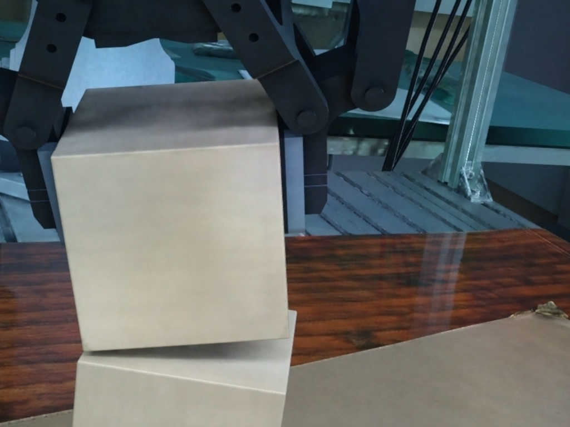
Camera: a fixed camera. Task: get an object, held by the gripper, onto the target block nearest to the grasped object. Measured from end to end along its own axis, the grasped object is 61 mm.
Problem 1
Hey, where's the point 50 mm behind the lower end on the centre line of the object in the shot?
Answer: (176, 147)
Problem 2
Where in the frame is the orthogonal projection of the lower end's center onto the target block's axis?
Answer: (201, 302)
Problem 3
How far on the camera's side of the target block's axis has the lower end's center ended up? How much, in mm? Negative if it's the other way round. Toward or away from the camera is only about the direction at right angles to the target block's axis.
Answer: -5.0
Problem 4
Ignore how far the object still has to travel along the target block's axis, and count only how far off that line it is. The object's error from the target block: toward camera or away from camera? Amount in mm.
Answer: Away from camera, 5.0 mm.
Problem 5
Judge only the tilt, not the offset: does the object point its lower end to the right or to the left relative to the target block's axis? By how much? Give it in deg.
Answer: Right, 11°
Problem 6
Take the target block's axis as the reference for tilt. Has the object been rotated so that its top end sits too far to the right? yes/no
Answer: no
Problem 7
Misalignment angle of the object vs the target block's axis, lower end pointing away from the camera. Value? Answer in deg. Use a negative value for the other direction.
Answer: 7
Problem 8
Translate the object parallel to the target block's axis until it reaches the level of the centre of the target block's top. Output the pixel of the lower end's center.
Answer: (188, 325)
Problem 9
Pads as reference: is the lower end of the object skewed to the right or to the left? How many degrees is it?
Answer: 0°
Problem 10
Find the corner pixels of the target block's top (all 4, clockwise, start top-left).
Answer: (123, 283), (297, 310), (287, 394), (75, 361)
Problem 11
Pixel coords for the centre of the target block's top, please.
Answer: (197, 333)
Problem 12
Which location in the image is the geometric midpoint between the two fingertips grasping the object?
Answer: (184, 216)
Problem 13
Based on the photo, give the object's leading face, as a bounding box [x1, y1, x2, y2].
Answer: [83, 246, 290, 352]
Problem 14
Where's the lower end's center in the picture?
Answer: (191, 294)
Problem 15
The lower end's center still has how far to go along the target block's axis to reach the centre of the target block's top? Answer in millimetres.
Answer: 10.7 mm
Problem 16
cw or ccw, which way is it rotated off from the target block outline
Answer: ccw
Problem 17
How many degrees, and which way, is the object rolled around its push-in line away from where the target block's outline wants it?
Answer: 6° counterclockwise.
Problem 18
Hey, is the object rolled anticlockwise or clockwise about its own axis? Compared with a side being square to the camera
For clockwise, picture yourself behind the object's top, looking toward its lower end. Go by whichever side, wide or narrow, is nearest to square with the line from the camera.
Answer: Clockwise
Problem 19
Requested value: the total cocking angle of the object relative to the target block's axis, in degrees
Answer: 13°
